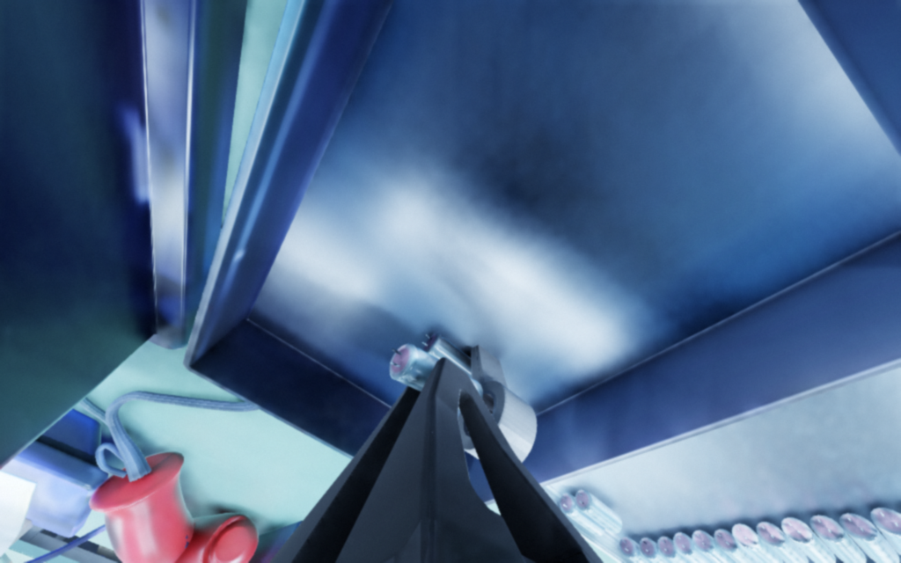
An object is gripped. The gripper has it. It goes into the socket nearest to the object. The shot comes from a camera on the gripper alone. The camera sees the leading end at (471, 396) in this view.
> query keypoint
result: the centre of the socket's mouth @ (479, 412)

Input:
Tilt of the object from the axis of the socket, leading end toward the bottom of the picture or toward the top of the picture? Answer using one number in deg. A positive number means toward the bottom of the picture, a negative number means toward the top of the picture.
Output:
-6

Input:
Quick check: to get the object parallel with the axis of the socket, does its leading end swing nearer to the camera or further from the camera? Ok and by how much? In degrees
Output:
nearer, 18°

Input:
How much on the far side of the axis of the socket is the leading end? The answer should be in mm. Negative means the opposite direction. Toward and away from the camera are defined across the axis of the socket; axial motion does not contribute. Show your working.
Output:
Leading end at (471, 396), socket at (479, 412)
Gap along the axis ≈ 2.8 mm
Pushed straight in, it lands at (476, 400)
Its miss has a component of 8.9 px further from the camera
Scale that way ≈ 1.3 px/mm
Offset = 8.9 / 1.3 = 6.8 mm
Final answer: +6.8

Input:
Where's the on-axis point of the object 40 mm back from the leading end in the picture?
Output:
(401, 360)

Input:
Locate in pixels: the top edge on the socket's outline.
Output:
(489, 394)

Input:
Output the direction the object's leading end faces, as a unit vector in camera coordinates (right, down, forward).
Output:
[0.66, 0.53, 0.53]
